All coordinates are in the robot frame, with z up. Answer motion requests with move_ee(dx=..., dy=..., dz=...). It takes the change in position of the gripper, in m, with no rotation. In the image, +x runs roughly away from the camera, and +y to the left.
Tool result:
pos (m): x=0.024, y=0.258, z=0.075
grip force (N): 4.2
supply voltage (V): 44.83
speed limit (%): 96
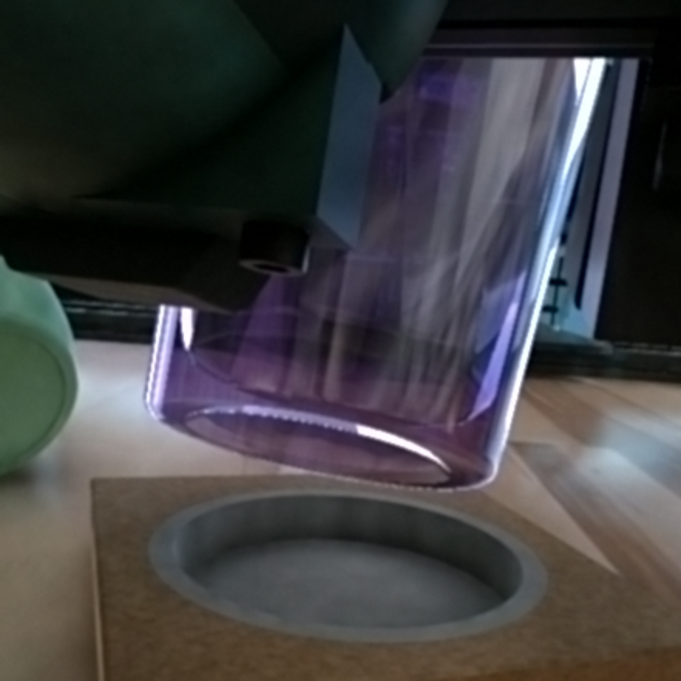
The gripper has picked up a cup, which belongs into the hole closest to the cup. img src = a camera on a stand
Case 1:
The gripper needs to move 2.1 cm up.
move_ee(dx=0.000, dy=0.000, dz=0.021)
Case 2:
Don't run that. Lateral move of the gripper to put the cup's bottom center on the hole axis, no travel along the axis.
move_ee(dx=0.002, dy=-0.007, dz=0.000)
